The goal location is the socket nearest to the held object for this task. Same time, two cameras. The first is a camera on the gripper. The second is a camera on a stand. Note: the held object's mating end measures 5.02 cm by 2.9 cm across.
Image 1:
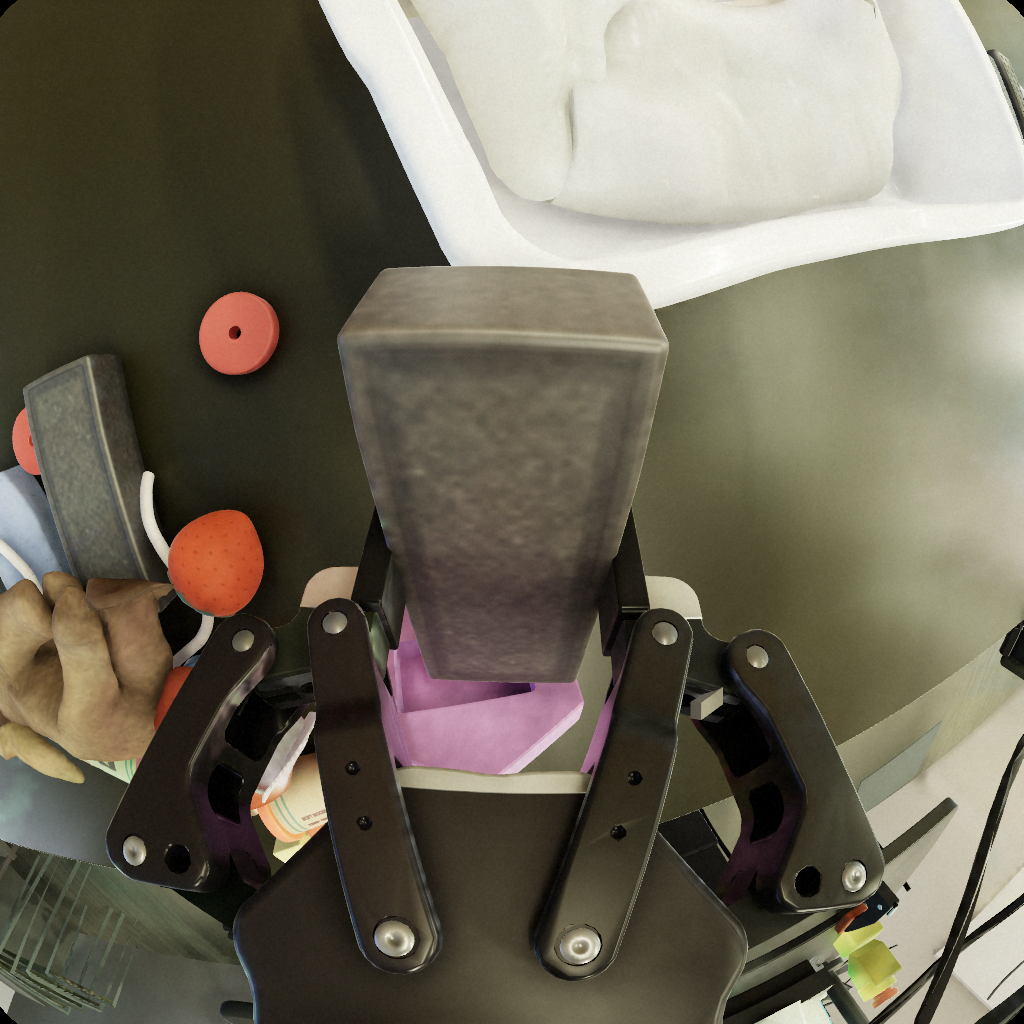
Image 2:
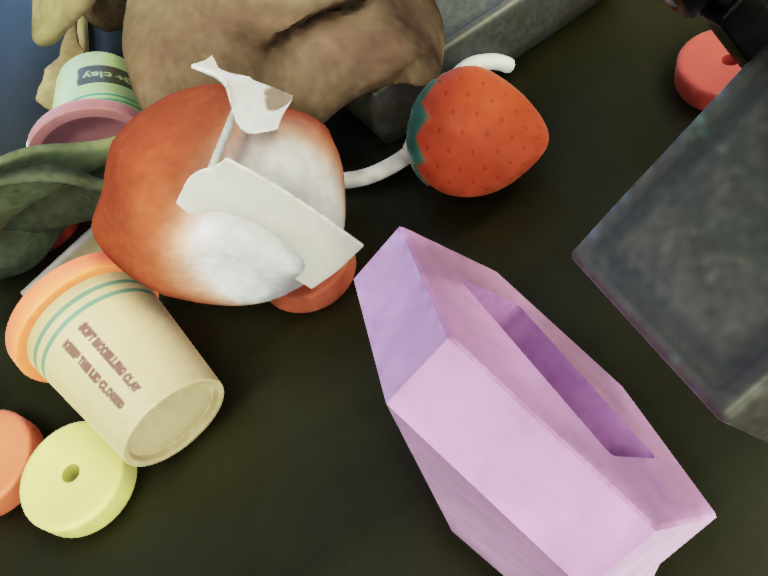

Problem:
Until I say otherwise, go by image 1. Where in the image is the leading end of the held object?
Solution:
(503,646)

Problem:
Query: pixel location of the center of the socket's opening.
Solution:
(461,667)

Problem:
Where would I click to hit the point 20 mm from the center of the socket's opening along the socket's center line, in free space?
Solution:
(456,641)

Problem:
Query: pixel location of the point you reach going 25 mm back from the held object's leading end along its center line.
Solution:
(503,610)

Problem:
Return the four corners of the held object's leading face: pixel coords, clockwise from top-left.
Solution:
(437,608), (572,612), (575,684), (429,680)

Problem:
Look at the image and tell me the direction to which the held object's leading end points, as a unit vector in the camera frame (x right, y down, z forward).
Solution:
[-0.02, 0.67, 0.74]

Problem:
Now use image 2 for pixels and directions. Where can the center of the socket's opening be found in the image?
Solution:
(556,367)

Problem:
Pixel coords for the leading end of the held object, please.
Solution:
(667,349)

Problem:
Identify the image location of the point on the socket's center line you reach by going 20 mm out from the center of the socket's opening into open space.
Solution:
(619,306)

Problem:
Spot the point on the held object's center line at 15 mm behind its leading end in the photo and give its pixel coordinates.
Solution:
(722,296)

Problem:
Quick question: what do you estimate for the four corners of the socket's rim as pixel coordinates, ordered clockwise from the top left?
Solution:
(458,278), (516,302), (656,458), (611,455)

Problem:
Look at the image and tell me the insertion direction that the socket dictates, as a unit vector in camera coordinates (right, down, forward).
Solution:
[-0.64, 0.72, 0.28]

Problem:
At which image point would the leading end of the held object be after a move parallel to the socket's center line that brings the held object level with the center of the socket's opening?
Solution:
(593,418)

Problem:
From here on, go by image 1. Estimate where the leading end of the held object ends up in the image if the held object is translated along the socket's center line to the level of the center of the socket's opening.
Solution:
(504,673)

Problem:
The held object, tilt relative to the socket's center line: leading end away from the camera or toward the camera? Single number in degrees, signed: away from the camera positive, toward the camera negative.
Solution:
3

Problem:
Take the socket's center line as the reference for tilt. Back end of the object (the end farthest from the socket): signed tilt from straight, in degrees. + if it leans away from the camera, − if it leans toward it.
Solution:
-3°

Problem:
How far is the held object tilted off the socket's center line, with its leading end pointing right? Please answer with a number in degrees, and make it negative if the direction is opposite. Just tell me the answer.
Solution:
0

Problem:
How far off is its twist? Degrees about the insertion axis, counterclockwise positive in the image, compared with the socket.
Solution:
-13

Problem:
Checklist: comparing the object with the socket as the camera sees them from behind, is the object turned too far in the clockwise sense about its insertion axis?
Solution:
Yes

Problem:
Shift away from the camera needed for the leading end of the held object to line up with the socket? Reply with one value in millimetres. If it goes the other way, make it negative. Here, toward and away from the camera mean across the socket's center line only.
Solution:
4.4

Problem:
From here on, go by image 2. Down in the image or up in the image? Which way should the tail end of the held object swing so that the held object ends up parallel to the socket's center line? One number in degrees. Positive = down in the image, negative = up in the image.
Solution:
1

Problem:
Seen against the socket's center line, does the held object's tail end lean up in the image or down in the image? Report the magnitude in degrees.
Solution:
Up, 1°
